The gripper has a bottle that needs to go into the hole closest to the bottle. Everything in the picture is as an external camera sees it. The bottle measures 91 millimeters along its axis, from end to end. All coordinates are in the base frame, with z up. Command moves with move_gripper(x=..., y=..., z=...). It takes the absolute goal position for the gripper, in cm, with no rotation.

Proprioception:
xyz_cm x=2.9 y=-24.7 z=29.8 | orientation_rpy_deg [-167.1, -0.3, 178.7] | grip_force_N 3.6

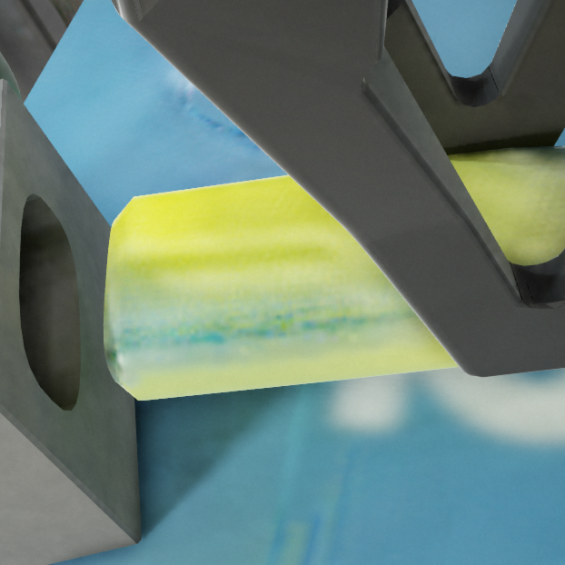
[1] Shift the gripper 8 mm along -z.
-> move_gripper(x=2.9, y=-24.7, z=29.0)
